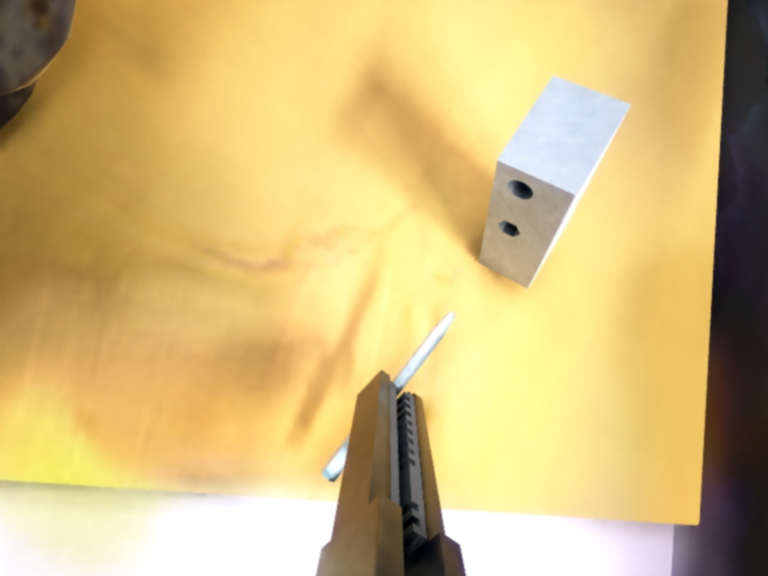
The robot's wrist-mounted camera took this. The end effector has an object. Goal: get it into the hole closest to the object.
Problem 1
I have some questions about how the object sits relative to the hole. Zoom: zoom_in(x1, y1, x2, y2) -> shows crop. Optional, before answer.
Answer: zoom_in(360, 200, 610, 450)
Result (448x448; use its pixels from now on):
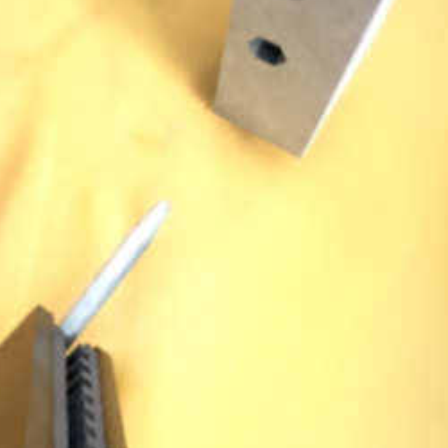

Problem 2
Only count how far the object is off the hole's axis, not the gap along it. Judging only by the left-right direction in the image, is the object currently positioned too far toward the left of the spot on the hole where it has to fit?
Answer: Yes

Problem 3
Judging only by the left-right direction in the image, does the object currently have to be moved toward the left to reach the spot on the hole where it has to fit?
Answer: No

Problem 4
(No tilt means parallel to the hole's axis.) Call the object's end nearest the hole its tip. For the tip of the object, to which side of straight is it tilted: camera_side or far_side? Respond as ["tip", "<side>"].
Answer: ["tip", "camera_side"]

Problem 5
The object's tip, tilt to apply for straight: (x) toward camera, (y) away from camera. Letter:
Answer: y

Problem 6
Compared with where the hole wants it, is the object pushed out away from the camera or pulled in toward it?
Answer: Pushed out

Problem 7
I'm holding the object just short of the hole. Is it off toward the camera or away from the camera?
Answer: It's off away from the camera.

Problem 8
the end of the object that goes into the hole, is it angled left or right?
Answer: right

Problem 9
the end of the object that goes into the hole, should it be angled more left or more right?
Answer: left
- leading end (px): (166, 203)
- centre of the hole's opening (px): (266, 51)
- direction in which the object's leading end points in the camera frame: [0.61, -0.79, 0.02]
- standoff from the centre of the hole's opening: 32.7 mm
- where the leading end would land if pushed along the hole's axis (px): (253, 64)
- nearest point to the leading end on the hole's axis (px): (175, 196)
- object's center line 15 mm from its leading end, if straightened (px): (122, 271)
